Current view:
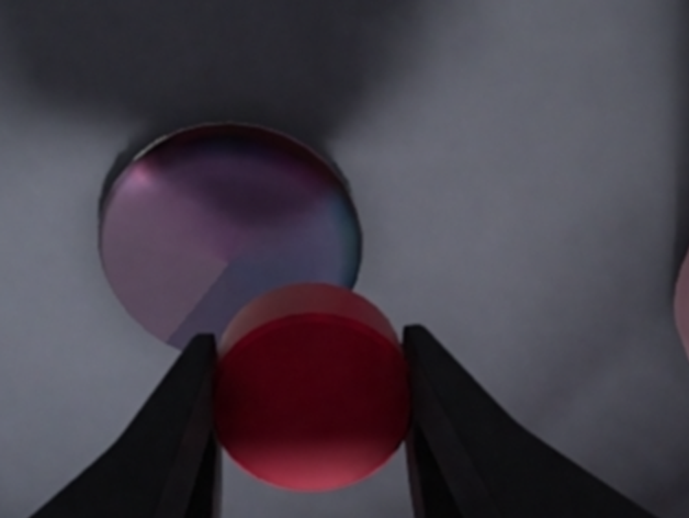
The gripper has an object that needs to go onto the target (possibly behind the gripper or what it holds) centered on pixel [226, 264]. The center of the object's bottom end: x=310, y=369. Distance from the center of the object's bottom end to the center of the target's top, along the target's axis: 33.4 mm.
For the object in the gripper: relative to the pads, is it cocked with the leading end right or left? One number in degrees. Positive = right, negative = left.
0.2
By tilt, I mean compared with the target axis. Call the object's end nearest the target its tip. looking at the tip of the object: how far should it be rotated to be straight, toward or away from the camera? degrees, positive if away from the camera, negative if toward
-13.1°
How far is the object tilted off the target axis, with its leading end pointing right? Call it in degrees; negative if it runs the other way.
1.0
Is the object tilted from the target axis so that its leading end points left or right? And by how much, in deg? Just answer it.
1.0° right
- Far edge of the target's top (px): x=224, y=364
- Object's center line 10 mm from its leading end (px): x=311, y=397
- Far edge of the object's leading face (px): x=304, y=447
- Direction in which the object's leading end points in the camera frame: [-0.01, -0.10, 1.00]
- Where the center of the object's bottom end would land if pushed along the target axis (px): x=304, y=265
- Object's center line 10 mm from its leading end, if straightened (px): x=312, y=410
